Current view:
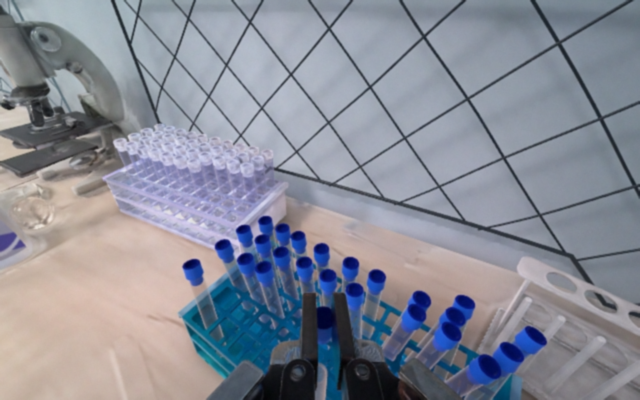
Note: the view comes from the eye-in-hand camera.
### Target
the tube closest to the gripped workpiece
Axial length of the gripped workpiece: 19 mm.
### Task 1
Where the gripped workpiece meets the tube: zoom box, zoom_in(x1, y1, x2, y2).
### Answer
zoom_in(250, 290, 350, 390)
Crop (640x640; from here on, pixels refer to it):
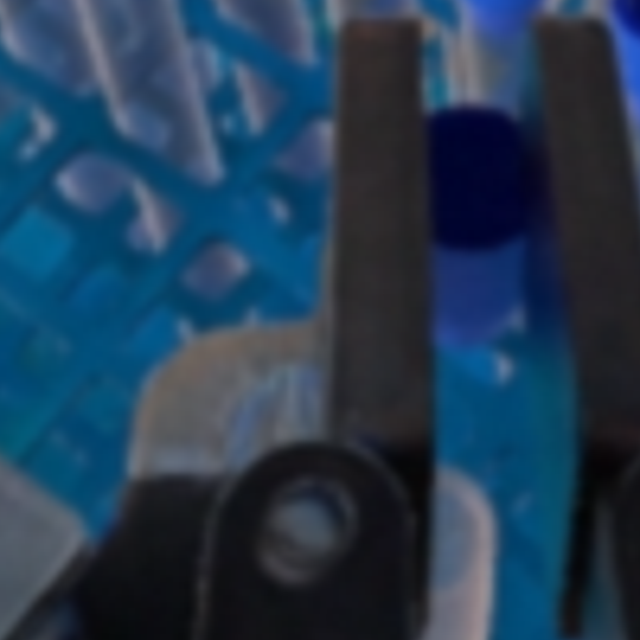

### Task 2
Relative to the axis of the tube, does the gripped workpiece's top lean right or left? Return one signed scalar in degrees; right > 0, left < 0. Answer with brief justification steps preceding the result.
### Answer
Bottom at (461, 297)
10 mm back along its center line: (466, 234)
If it were straight, that would be at (465, 235)
The difference has a component of 1.0 px right
At about 11.96 px/mm, that's 1.0 / 11.96 = 0.1 mm
Its top leans asin(0.1 / 10) = 1° that way, so its bottom points left
=> 1

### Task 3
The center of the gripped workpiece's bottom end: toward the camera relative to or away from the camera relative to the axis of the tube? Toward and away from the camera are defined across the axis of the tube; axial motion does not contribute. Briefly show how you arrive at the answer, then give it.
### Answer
Bottom at (461, 297), tube at (431, 531)
Gap along the axis ≈ 26.8 mm
Pushed straight in, it lands at (454, 444)
Its miss has a component of 87.9 px away from the camera
Scale that way ≈ 11.36 px/mm
Offset = 87.9 / 11.36 = 7.7 mm
=> away

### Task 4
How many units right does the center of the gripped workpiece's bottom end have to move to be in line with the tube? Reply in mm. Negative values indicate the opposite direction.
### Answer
-1.8
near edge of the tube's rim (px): (428, 591)
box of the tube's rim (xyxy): [377, 474, 485, 590]
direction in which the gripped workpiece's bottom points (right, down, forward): [-0.03, 0.81, 0.58]
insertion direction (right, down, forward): [-0.02, 0.81, 0.59]
